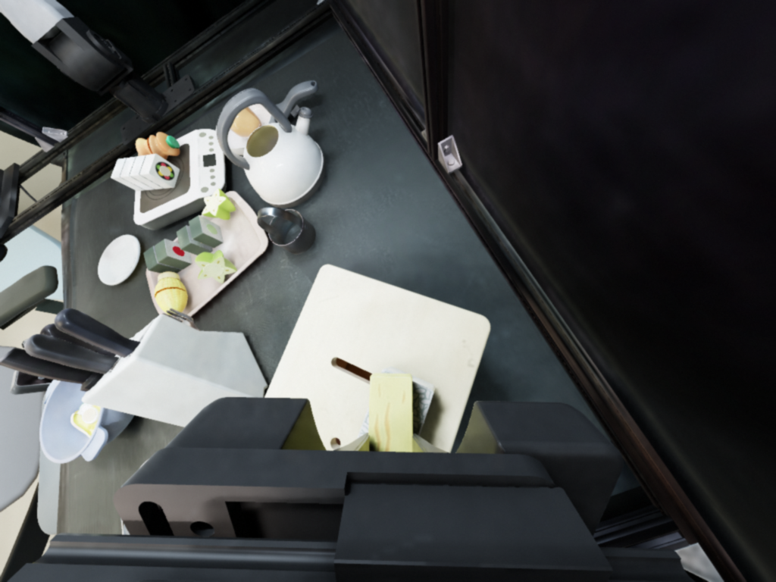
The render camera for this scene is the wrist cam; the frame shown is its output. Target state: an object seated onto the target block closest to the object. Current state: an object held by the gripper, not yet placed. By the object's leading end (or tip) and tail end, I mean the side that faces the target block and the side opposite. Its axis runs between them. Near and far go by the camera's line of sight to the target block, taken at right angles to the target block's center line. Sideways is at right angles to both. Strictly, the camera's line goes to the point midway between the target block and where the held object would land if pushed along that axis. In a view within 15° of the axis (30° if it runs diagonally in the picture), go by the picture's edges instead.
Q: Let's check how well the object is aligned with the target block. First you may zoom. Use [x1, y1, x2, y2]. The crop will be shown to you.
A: [290, 290, 560, 560]
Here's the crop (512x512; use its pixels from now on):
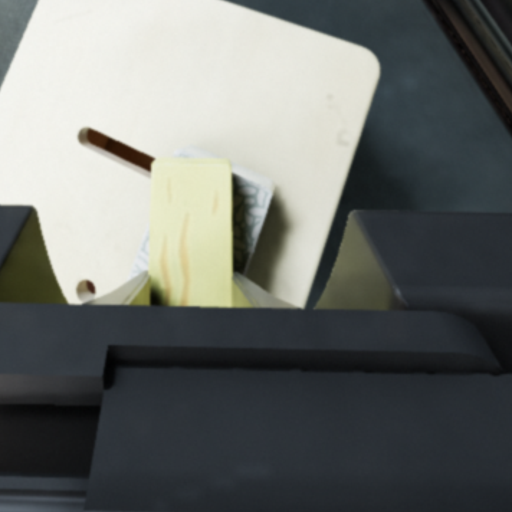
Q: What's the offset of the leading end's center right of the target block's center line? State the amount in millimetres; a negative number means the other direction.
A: +3.1
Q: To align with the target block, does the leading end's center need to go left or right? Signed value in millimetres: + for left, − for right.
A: +3.1
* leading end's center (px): [191, 282]
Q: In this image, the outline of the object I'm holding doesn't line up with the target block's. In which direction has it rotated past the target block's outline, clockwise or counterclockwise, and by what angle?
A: Counterclockwise, 20°.
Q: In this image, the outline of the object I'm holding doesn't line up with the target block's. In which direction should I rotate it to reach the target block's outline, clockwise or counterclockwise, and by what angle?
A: Clockwise, 20°.
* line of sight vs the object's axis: 21°
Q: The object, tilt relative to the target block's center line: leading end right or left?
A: left
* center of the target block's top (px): [186, 272]
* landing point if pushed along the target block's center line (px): [196, 274]
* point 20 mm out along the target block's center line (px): [170, 296]
